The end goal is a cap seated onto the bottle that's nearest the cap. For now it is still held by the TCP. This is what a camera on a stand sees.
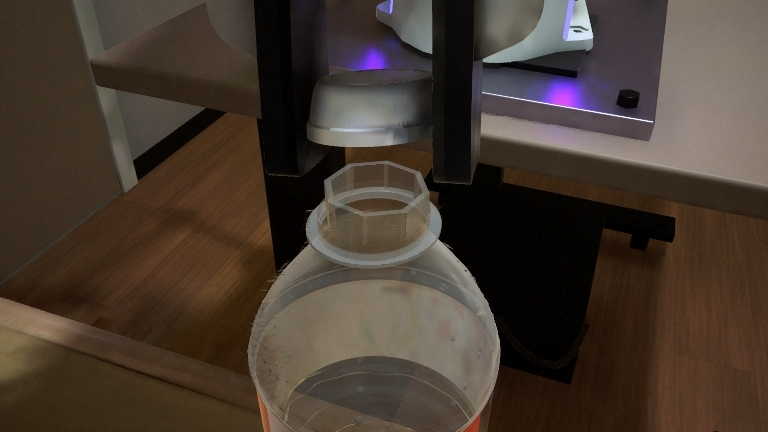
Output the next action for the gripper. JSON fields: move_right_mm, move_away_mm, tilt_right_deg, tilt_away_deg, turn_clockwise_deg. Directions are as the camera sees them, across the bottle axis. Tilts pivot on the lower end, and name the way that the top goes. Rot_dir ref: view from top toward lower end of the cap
{"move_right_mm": -0.1, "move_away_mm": 0.6, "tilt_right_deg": 1, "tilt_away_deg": -16, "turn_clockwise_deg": 0}
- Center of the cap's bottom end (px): [376, 133]
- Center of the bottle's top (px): [376, 186]
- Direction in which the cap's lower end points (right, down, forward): [0.02, 0.94, 0.34]
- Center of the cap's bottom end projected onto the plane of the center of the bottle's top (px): [376, 187]
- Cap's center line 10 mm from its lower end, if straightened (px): [376, 89]
